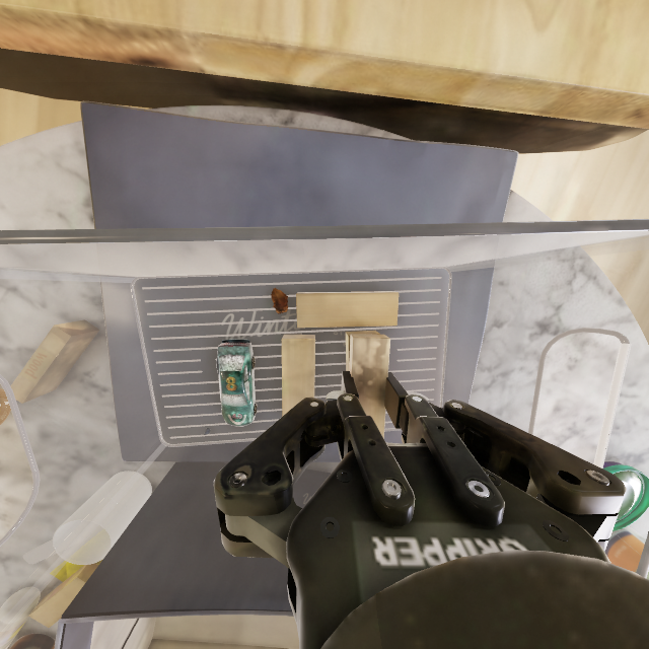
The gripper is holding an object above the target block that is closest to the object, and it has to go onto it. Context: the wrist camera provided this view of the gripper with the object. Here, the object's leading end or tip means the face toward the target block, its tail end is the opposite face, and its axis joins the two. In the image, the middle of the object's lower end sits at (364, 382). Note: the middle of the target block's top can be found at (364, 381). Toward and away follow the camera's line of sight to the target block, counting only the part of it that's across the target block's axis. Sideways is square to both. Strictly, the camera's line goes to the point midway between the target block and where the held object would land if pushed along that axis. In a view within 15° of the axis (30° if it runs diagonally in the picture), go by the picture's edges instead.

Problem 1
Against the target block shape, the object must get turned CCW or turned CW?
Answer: CCW
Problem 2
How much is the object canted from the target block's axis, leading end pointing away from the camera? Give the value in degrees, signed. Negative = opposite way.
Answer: +3.8
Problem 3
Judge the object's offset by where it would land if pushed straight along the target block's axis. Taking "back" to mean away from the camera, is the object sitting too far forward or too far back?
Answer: too far forward
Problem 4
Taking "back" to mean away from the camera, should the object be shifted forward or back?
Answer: back
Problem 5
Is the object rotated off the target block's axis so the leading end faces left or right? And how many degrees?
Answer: Right, 0.7°
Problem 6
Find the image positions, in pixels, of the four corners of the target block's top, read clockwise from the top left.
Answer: (347, 335), (381, 333), (380, 423), (349, 426)
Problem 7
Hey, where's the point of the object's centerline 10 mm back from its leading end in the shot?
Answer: (367, 388)
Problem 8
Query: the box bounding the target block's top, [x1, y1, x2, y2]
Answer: [347, 333, 381, 426]
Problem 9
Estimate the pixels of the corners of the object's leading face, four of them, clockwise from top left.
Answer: (350, 333), (384, 334), (378, 429), (346, 429)
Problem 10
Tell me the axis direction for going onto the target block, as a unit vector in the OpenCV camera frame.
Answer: [-0.06, -0.19, 0.98]
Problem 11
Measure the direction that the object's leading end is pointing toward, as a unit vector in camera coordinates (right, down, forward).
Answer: [-0.02, -0.13, 0.99]
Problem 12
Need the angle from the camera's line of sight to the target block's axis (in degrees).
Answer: 28.4°
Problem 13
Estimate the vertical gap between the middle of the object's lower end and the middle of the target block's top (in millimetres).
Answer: 6.4 mm
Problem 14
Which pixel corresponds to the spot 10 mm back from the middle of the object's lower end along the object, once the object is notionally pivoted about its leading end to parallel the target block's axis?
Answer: (368, 389)
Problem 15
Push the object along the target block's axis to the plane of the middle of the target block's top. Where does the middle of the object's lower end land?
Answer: (362, 379)
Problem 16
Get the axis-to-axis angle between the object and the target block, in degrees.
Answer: 3.9°
